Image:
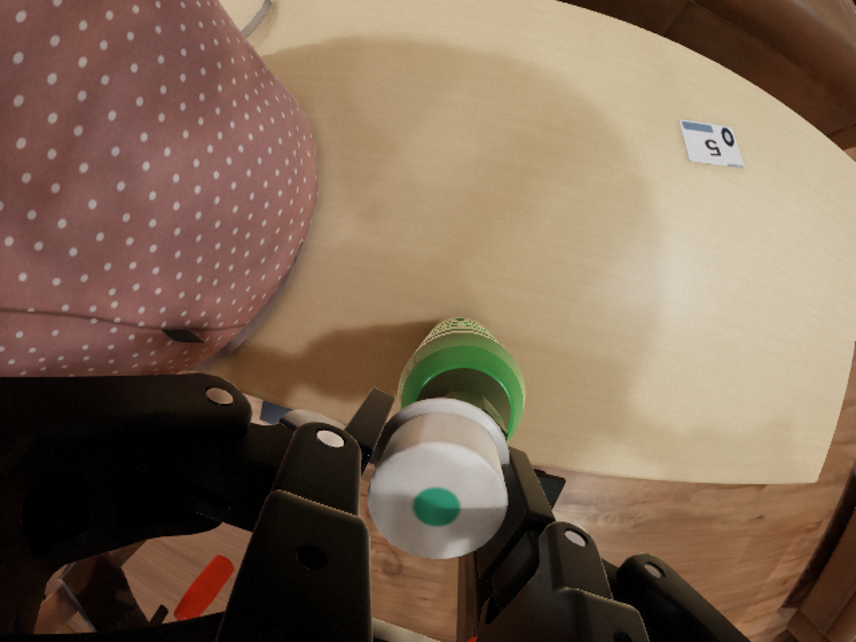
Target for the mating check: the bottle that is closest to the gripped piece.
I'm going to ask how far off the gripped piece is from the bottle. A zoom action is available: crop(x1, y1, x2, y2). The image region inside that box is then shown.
crop(340, 320, 550, 530)
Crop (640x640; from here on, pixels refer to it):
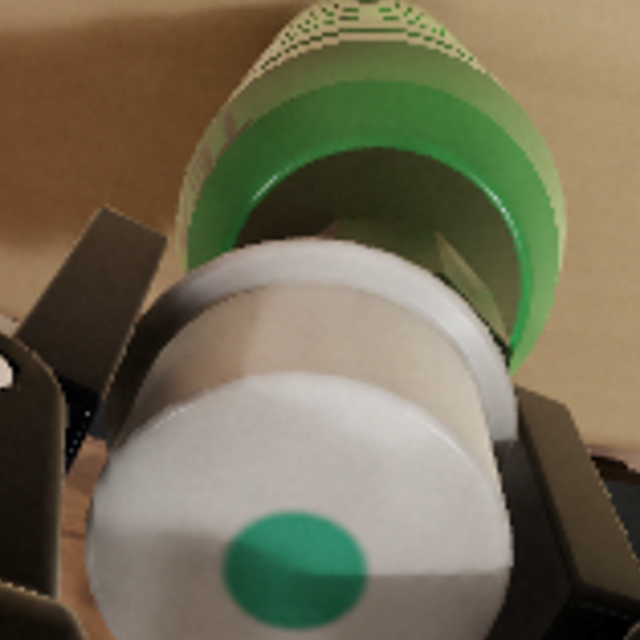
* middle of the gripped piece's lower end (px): (309,431)
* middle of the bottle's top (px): (379,391)
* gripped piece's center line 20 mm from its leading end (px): (296,547)
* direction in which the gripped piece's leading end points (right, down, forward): [0.08, -0.06, 0.99]
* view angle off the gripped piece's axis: 25°
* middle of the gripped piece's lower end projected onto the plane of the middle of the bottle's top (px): (318,353)
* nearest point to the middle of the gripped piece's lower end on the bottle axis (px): (381,474)
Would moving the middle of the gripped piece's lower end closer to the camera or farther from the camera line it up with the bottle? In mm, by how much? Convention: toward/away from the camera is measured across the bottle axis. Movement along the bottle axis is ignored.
farther, 4 mm
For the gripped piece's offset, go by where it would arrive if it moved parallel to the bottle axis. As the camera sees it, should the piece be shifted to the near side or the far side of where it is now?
the far side
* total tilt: 0°
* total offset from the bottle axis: 8 mm
